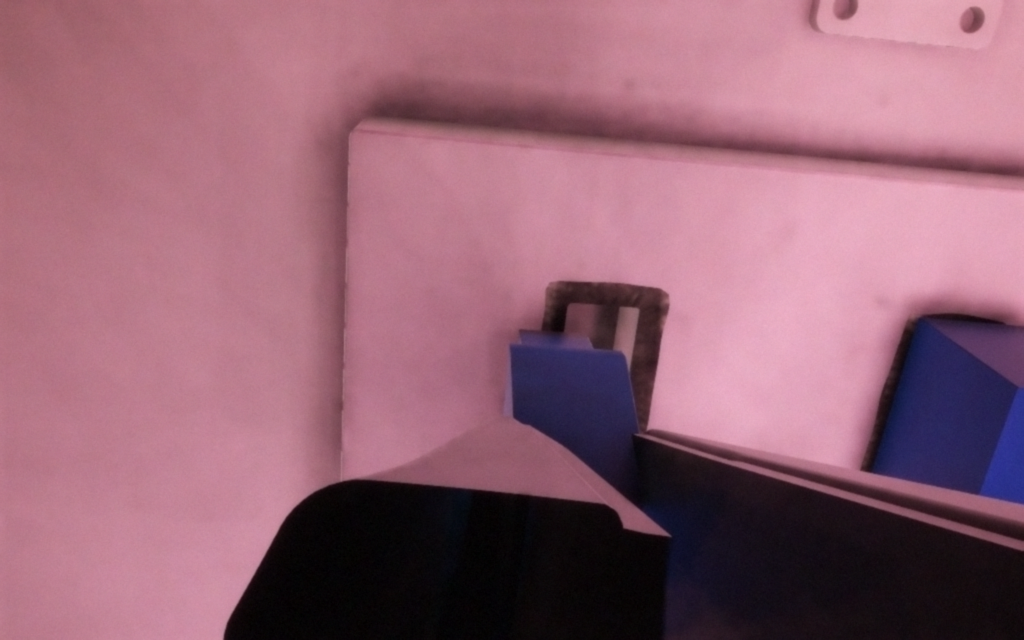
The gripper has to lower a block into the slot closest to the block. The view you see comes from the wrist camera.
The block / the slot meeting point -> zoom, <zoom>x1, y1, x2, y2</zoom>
<zoom>430, 230, 760, 560</zoom>
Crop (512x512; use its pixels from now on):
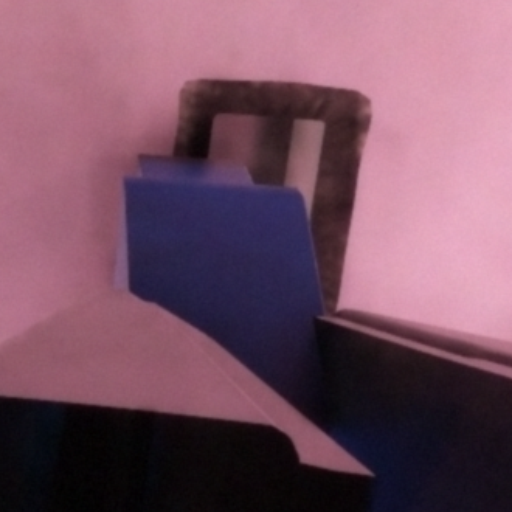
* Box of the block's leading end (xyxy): [113, 153, 242, 436]
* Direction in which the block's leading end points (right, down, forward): [-0.05, -0.24, 0.97]
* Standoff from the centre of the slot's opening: 3.3 mm
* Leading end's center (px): (176, 299)
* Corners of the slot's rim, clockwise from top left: (212, 110), (330, 120), (285, 387), (177, 380)
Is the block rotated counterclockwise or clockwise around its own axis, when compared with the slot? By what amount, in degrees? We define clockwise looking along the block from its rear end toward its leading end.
0°
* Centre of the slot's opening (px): (251, 255)
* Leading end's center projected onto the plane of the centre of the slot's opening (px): (172, 274)
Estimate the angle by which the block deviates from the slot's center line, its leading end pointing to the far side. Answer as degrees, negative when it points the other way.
7
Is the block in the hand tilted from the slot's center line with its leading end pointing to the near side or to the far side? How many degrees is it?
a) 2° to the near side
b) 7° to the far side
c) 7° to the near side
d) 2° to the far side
b
